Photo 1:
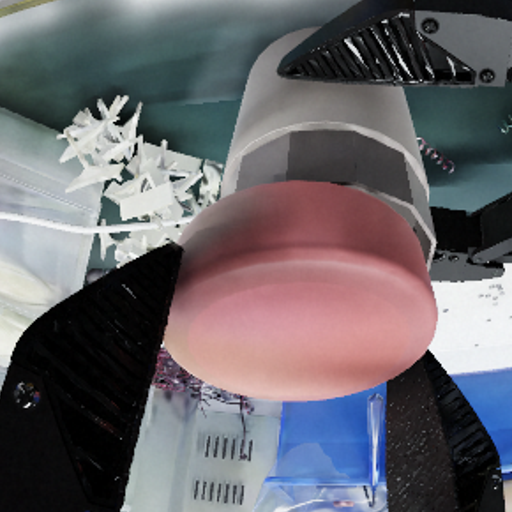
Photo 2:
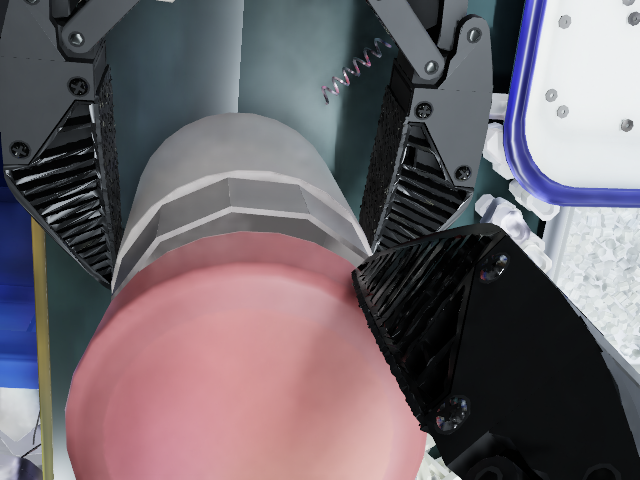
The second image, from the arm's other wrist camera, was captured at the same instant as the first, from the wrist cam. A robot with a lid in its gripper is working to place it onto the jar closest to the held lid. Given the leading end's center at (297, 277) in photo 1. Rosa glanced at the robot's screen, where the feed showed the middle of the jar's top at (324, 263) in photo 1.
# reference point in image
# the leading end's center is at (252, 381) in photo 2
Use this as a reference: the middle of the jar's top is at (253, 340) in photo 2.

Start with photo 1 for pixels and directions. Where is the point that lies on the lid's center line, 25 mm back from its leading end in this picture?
(299, 345)

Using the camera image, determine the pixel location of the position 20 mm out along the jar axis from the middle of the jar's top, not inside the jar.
(323, 316)

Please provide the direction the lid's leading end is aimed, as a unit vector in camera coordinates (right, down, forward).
[-0.01, -0.63, 0.77]

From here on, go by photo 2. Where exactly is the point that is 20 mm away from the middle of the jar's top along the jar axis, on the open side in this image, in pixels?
(257, 385)

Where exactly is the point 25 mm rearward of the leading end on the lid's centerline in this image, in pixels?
(250, 436)

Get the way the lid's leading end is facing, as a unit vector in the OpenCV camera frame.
[-0.08, -0.30, 0.95]

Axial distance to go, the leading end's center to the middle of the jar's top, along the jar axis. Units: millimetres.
5.4 mm

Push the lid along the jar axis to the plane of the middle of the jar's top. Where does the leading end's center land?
(251, 369)

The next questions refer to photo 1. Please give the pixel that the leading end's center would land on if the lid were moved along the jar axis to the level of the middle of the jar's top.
(298, 264)

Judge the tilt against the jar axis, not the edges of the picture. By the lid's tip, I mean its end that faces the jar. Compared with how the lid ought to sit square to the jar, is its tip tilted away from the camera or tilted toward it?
Away from the camera

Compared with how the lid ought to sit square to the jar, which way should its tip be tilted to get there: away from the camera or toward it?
Toward it

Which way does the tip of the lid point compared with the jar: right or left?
Left

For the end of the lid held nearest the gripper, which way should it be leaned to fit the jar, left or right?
left

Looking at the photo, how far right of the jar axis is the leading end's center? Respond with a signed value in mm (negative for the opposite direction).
-8.4

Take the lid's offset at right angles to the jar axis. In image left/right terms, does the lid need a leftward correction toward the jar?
No

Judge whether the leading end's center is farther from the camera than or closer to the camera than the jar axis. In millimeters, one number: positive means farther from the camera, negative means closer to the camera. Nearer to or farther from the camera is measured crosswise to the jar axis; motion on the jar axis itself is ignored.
1.0

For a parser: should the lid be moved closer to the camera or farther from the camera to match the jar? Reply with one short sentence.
It should be moved closer to the camera.
